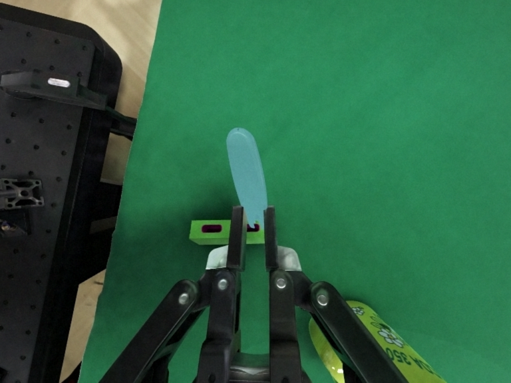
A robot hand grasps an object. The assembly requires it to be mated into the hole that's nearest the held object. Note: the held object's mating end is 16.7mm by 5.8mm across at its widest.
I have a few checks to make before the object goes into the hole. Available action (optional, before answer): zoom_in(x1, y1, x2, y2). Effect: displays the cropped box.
zoom_in(220, 170, 320, 270)
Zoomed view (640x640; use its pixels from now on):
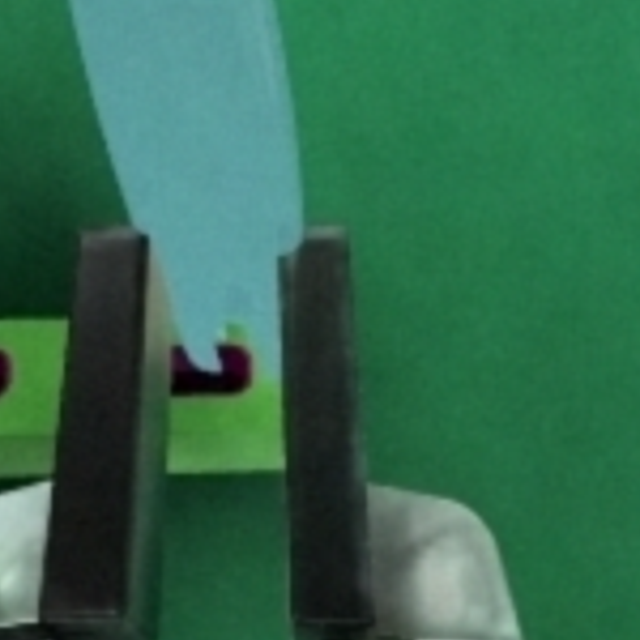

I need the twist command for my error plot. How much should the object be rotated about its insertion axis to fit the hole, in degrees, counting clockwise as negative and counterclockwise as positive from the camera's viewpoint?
11.0°

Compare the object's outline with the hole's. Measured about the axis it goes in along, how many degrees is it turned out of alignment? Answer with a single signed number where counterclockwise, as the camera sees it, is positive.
-11.0 degrees

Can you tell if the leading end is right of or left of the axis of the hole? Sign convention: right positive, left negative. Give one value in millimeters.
8.4

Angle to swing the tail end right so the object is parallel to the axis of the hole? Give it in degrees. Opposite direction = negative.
5.1

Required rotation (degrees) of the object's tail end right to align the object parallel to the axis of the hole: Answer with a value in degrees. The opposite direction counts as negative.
5.1

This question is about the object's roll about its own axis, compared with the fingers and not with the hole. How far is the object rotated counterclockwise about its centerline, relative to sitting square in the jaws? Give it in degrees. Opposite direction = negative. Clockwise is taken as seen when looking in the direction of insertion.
-9.7

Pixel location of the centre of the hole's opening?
(188, 370)

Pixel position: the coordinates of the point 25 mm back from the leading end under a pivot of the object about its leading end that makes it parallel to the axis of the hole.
(252, 302)

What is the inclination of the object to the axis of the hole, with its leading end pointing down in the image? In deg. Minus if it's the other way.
-0.8

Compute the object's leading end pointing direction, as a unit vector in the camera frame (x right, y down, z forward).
[0.07, 0.44, 0.89]

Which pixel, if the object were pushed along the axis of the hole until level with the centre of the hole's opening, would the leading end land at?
(242, 375)

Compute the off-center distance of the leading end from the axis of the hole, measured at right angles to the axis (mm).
8.4

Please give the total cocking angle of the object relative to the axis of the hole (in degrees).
5.2
